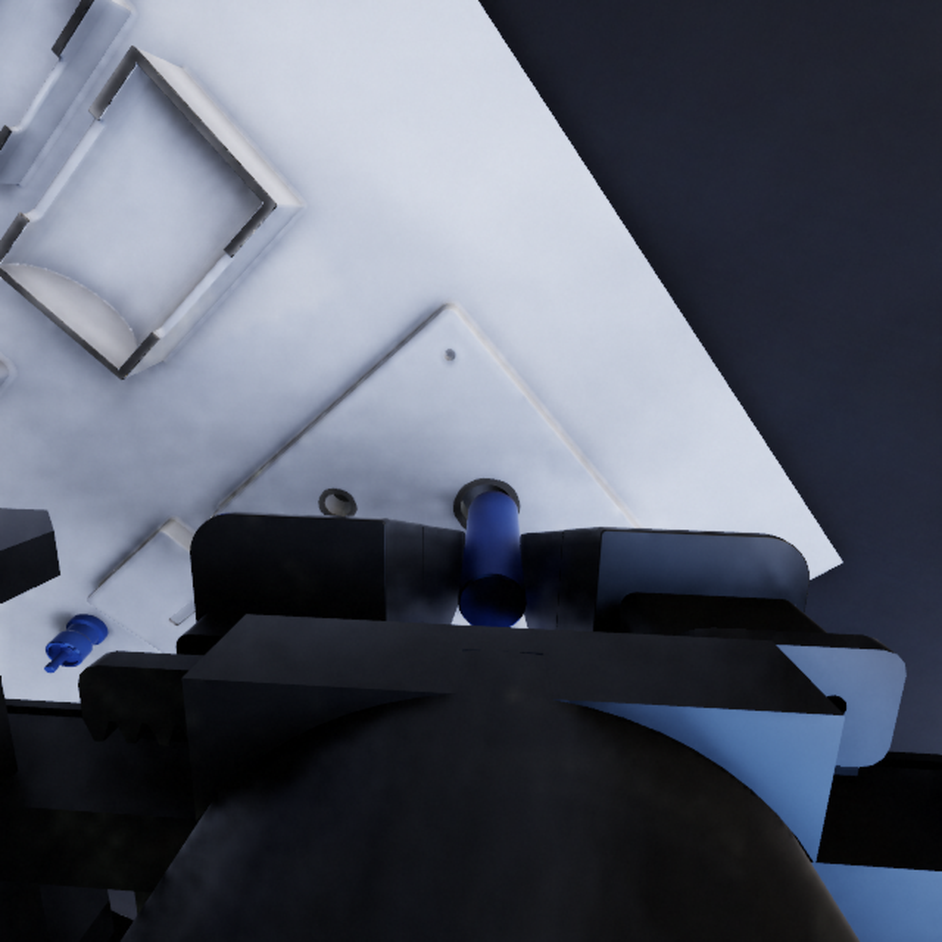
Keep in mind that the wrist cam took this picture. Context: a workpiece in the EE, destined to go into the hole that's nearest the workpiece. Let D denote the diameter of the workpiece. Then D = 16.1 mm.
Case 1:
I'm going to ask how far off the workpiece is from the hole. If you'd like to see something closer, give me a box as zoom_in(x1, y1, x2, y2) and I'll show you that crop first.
zoom_in(390, 440, 640, 690)
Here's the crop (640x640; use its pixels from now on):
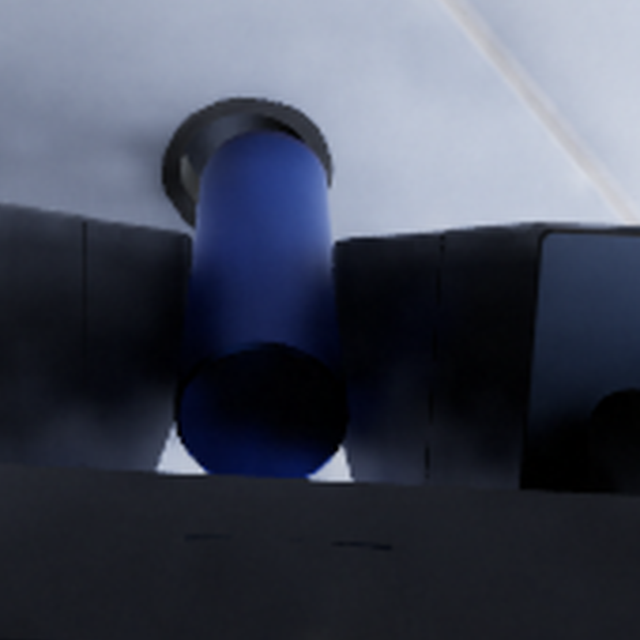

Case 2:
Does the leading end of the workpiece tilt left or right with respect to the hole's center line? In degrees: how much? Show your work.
Leading end at (263, 186)
30 mm back along its center line: (262, 309)
If it were straight, that would be at (266, 336)
The difference has a component of 3.9 px left
At about 9.48 px/mm, that's 3.9 / 9.48 = 0.4 mm
Its back end leans asin(0.4 / 30) = 1° that way, so its leading end points right
Answer: Right, 1°

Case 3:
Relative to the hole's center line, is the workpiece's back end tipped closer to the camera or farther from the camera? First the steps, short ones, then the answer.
Leading end at (263, 186)
30 mm back along its center line: (262, 309)
If it were straight, that would be at (266, 336)
The difference has a component of 25.2 px closer to the camera
At about 7.64 px/mm, that's 25.2 / 7.64 = 3.3 mm
Its back end leans asin(3.3 / 30) = 6° that way, so its leading end points farther from the camera
Answer: Closer

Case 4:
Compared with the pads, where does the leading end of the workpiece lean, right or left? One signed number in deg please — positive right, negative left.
-1

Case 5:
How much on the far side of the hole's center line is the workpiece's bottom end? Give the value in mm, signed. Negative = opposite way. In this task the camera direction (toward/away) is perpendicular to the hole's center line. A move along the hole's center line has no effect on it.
0.6
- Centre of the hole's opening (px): (247, 172)
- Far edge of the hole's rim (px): (248, 228)
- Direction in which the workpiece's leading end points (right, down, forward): [0.04, -0.35, 0.93]
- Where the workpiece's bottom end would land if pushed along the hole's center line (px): (263, 176)
